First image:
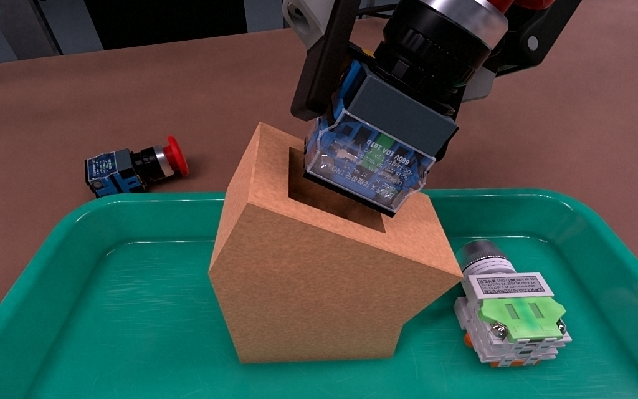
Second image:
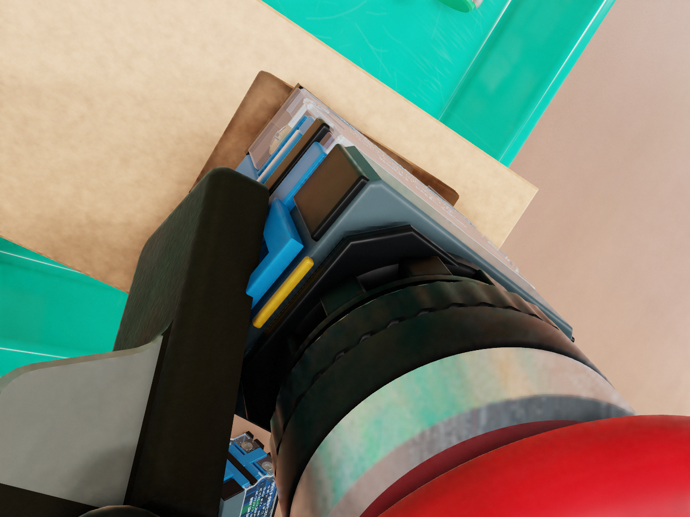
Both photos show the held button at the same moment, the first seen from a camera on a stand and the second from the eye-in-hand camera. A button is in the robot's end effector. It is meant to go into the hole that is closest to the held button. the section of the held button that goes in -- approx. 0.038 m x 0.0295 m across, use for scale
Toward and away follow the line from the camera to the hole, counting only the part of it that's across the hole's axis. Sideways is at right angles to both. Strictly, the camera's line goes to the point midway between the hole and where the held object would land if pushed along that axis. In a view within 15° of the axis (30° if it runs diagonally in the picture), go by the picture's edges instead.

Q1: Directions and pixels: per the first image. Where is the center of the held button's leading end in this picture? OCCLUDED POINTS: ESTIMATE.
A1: [345, 177]
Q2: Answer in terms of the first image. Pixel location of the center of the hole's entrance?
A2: [336, 188]
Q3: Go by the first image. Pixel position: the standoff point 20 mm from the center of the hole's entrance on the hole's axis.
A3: [366, 147]
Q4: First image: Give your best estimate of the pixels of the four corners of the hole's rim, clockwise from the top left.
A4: [289, 145], [372, 181], [386, 234], [288, 198]
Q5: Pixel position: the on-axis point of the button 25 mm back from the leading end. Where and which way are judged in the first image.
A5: [384, 118]
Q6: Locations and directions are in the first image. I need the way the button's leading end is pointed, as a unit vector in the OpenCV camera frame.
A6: [-0.47, 0.74, 0.47]
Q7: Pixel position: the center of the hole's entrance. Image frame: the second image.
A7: [317, 218]
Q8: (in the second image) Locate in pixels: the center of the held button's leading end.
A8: [326, 228]
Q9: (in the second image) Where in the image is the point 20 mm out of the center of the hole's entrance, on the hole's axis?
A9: [355, 260]
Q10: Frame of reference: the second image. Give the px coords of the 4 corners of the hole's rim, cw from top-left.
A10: [261, 66], [461, 193], [364, 344], [158, 245]
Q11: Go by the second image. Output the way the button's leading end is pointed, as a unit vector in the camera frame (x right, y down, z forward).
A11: [-0.22, -0.43, 0.88]
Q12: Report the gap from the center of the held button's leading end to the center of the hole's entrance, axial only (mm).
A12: 6
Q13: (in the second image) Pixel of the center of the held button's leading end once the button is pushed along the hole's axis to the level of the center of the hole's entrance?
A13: [316, 217]
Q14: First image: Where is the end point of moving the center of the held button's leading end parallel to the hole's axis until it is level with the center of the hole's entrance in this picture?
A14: [336, 188]
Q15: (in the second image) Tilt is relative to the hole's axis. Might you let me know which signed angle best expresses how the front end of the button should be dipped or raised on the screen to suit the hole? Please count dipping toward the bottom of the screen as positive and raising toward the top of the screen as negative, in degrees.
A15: +5°
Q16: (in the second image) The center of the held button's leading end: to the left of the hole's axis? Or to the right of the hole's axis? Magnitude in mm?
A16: 0 mm
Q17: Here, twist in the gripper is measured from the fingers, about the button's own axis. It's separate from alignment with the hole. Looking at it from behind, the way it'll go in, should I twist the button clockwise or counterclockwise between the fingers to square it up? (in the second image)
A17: counterclockwise
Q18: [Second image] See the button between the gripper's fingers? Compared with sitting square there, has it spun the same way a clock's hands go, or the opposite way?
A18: It has spun the same way as a clock's hands, by 7°.
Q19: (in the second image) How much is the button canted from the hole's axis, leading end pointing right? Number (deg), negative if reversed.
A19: 3
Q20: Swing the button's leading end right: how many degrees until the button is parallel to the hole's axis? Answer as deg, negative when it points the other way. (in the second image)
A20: -3
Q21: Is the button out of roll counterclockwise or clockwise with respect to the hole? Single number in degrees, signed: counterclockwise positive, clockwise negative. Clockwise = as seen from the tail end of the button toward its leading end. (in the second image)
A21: -6
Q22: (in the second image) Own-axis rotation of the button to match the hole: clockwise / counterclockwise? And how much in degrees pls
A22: 6° counterclockwise
